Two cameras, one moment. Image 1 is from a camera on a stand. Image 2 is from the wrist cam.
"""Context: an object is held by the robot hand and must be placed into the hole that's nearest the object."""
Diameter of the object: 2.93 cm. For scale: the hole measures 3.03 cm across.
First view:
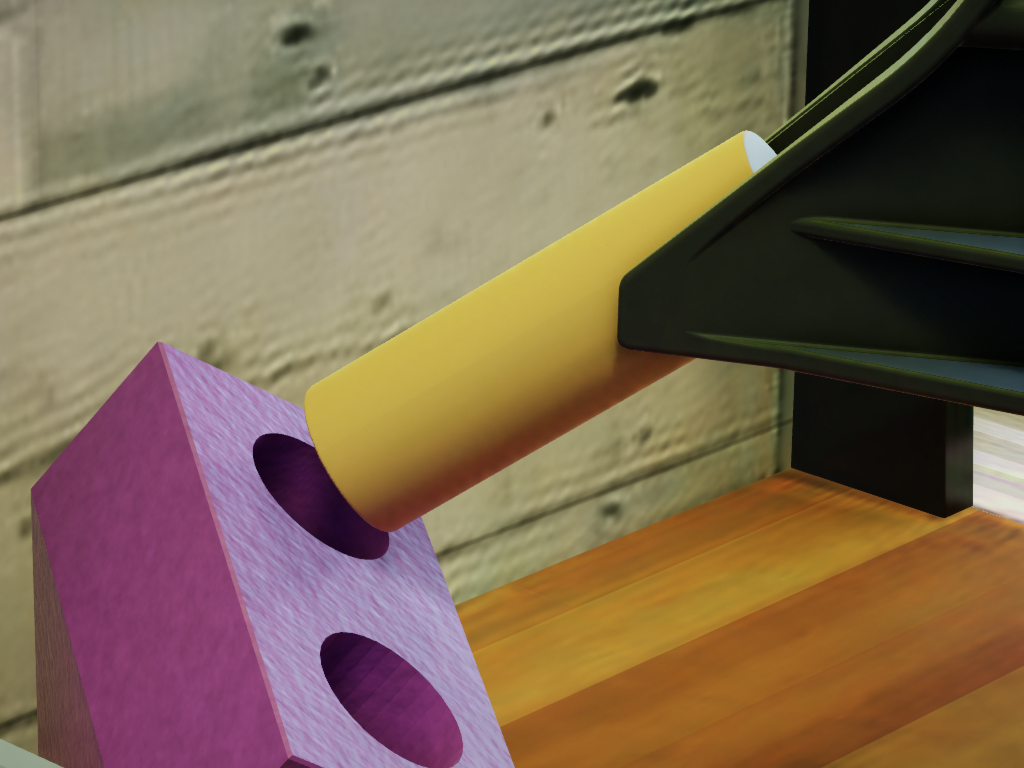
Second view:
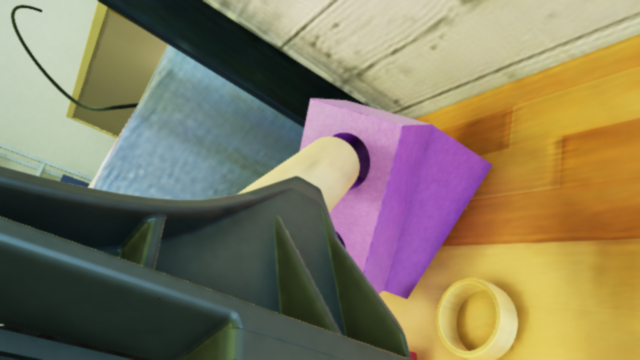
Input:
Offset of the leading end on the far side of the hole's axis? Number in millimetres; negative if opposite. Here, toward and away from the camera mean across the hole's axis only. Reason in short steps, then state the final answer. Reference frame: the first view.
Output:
The first view: leading end at [351, 459], hole at [321, 495]
The second view: leading end at [332, 164], hole at [344, 161]
Let g be the gap along the axis, d the offset away from the first view's camera, and s the offset to the right in the first view
s ≈ -0.3 mm
In the first view it looks 8.2 mm out along the axis: 0.91 g + 0.41 d = 8.2
In the second view it looks 6.3 mm out along the axis: 0.52 g - 0.76 d - 0.39 s = 6.3
Solving: g = 9.7 mm, d = -1.5 mm
Answer: -1.5
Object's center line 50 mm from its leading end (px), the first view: [589, 321]
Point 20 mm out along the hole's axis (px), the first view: [391, 418]
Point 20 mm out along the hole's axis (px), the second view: [323, 165]
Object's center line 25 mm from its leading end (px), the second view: [314, 180]
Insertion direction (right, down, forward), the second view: [0.56, -0.12, 0.82]
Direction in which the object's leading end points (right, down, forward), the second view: [0.35, -0.32, 0.88]
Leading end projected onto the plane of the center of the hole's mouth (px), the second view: [341, 162]
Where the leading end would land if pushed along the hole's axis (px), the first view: [317, 497]
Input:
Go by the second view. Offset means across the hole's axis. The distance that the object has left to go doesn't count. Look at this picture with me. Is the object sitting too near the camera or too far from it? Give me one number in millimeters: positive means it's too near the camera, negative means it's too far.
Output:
-1.5 mm
